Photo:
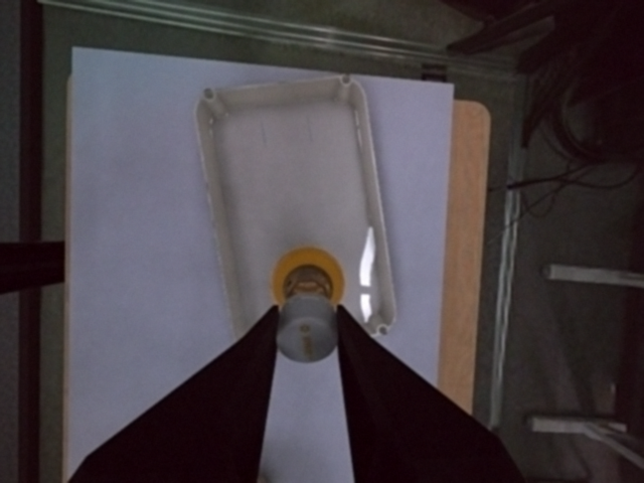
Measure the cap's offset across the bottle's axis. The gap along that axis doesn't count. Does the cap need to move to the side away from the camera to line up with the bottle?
No
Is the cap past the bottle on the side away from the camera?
Yes
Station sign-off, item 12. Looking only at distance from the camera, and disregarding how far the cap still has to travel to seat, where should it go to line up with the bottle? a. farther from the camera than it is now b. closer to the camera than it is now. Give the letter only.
b
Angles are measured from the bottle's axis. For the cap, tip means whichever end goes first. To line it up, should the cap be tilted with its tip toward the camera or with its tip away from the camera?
Tilt it 22.2° with its tip away from the camera.
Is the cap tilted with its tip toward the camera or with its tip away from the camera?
It's tilted 22.2° with its tip toward the camera.
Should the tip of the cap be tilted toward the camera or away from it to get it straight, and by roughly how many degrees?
Away from the camera, 22.2°
